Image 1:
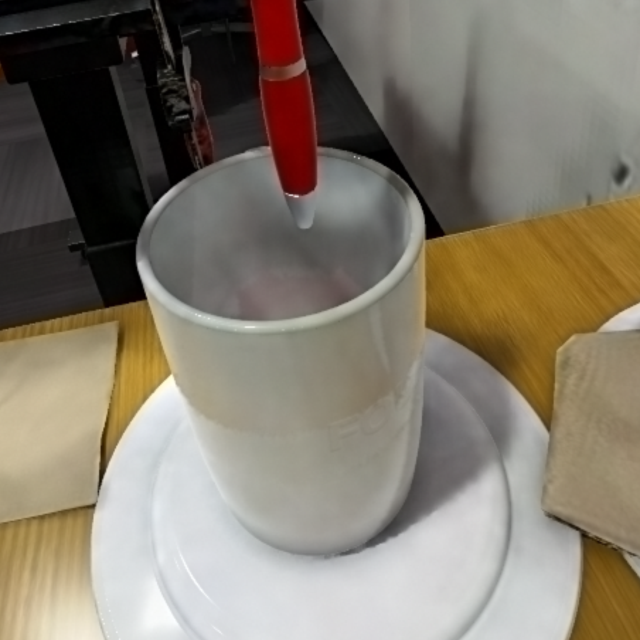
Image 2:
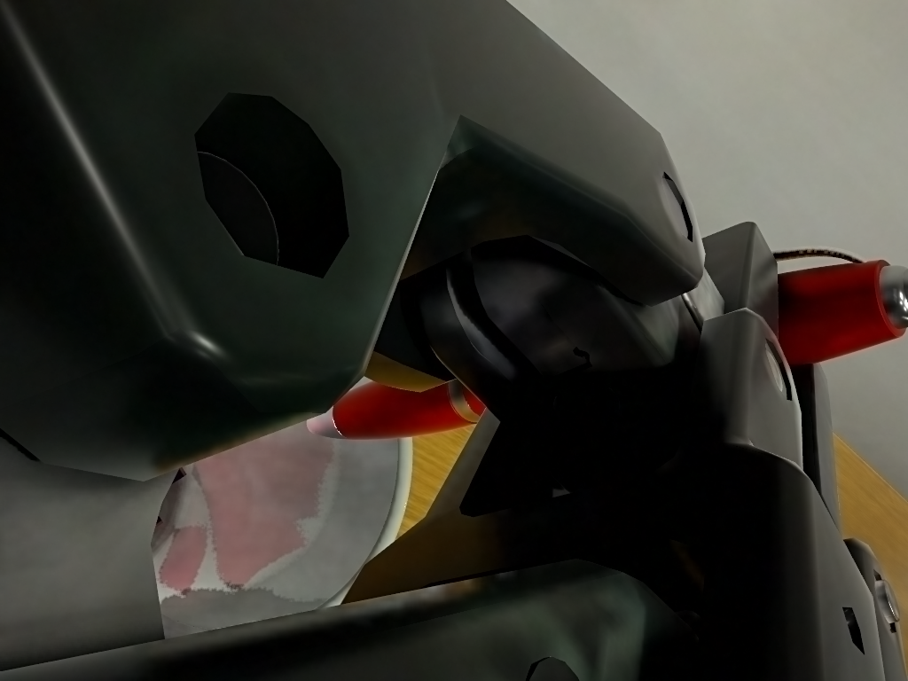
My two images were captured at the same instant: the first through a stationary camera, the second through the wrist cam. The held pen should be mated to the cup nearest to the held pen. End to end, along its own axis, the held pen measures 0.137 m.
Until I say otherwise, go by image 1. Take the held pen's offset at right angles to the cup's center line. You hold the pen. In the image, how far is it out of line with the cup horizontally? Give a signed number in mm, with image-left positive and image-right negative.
-7.9 mm
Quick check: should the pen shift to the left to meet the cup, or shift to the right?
It should shift to the left.
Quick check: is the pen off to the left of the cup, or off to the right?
It's off to the right.
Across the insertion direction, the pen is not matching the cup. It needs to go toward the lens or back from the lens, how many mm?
Back from the lens, 9.0 mm.
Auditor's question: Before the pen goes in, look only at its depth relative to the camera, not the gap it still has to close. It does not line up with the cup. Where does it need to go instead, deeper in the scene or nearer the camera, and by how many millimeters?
Deeper in the scene, 9.0 mm
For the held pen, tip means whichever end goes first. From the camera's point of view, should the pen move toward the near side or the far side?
Toward the far side.
